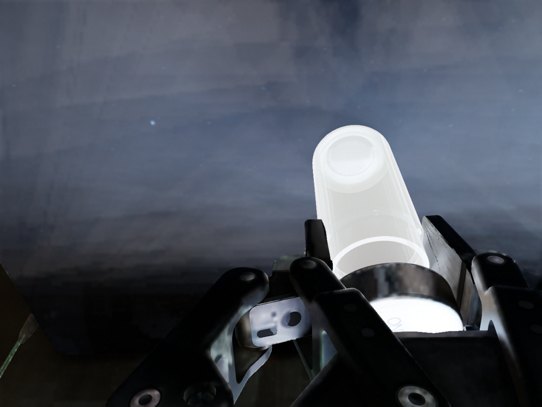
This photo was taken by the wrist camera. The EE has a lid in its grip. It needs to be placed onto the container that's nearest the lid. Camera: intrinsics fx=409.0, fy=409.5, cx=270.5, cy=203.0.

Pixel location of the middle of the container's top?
(378, 273)
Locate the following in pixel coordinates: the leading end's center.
(385, 303)
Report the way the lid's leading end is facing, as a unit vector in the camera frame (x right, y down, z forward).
[0.02, -0.65, 0.76]
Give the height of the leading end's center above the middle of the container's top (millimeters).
17
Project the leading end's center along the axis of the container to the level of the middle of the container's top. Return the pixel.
(377, 268)
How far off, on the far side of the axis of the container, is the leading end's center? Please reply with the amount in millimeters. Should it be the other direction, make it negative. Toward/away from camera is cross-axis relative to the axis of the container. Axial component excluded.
-3
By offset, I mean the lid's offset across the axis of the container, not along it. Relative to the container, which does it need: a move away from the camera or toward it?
away
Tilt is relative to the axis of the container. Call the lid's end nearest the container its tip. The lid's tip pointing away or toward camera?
toward
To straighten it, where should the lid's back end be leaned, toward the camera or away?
It should be leaned toward the camera.
